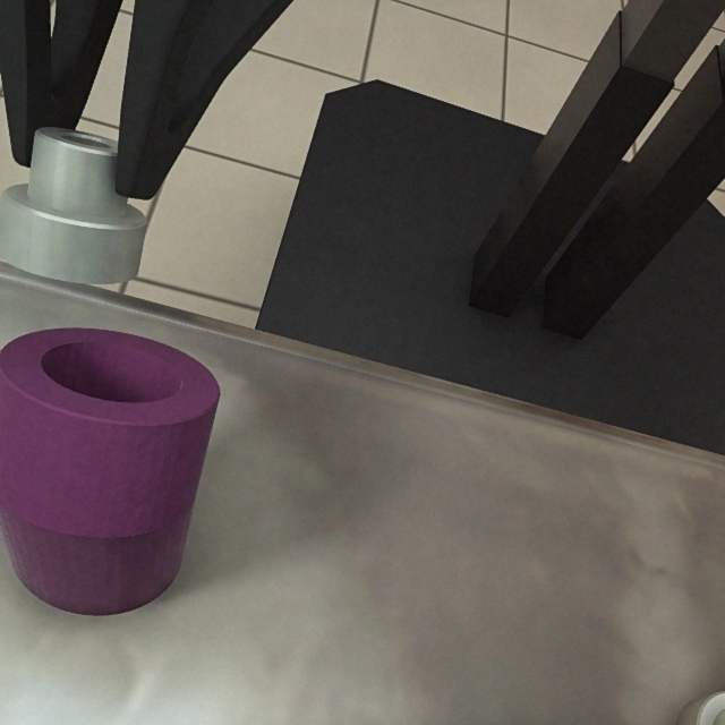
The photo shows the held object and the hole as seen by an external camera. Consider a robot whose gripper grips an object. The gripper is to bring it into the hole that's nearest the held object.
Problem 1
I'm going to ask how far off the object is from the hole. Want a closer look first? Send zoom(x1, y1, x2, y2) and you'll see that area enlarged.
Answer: zoom(0, 50, 410, 460)
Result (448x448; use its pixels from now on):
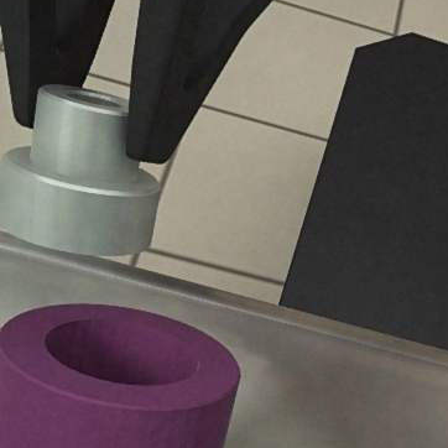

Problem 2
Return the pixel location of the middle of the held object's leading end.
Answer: (75, 229)

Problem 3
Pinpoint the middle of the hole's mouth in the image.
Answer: (124, 350)

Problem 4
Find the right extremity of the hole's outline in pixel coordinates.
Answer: (200, 362)

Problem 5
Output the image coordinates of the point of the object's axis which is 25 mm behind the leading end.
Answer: (94, 103)

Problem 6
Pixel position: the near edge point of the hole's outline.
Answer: (121, 383)

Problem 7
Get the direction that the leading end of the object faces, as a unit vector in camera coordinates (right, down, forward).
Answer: [-0.26, 0.90, 0.34]

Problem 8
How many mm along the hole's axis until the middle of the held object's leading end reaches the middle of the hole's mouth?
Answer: 24.8 mm

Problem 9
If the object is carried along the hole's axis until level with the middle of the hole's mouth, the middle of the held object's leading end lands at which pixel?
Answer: (57, 341)

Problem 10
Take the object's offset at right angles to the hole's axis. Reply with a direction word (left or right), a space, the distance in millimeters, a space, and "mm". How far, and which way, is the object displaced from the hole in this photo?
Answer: left 13.5 mm
